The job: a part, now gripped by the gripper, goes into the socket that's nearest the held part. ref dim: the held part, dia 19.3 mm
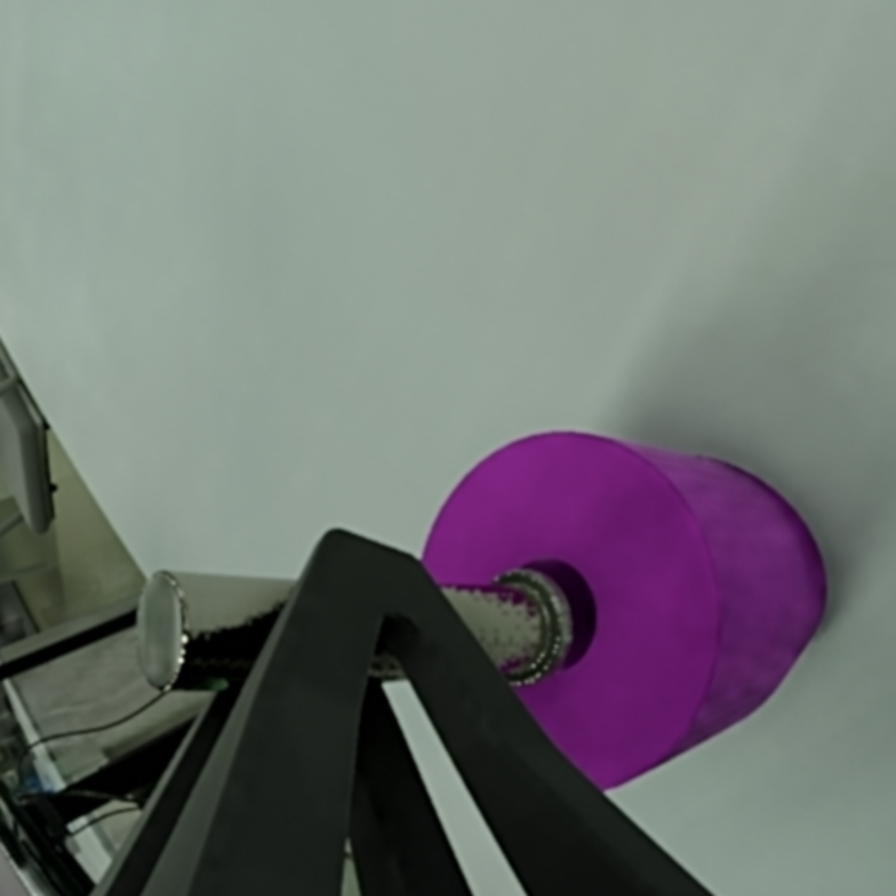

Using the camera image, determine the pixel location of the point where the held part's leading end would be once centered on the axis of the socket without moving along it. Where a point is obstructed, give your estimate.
(487, 622)
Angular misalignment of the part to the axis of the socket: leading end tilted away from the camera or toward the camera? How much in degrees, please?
Toward, 3°
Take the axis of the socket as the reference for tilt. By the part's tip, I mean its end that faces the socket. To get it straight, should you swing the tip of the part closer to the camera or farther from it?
farther
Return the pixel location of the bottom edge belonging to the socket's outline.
(551, 674)
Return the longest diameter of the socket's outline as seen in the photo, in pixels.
116 px
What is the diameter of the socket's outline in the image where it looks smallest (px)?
96 px
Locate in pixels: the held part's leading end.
(527, 627)
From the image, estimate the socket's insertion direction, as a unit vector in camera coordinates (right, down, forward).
[0.72, 0.17, 0.67]
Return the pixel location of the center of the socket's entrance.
(545, 616)
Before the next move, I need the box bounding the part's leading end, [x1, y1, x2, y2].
[485, 570, 574, 684]
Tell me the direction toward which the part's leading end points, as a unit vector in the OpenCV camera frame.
[0.76, 0.19, 0.62]
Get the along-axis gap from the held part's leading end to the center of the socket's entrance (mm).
17.6 mm
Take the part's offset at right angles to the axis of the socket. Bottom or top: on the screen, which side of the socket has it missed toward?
bottom
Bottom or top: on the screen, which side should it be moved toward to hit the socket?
top
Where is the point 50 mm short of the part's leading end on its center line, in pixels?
(265, 633)
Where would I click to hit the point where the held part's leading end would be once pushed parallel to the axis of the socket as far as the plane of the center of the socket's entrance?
(583, 619)
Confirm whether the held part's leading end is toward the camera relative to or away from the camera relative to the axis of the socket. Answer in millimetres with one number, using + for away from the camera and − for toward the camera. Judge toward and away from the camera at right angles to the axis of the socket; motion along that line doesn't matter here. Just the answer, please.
-8.4
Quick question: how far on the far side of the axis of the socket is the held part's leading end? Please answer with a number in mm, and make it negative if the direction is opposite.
-8.4
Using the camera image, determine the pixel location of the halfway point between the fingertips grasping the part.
(337, 581)
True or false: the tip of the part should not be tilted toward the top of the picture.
False
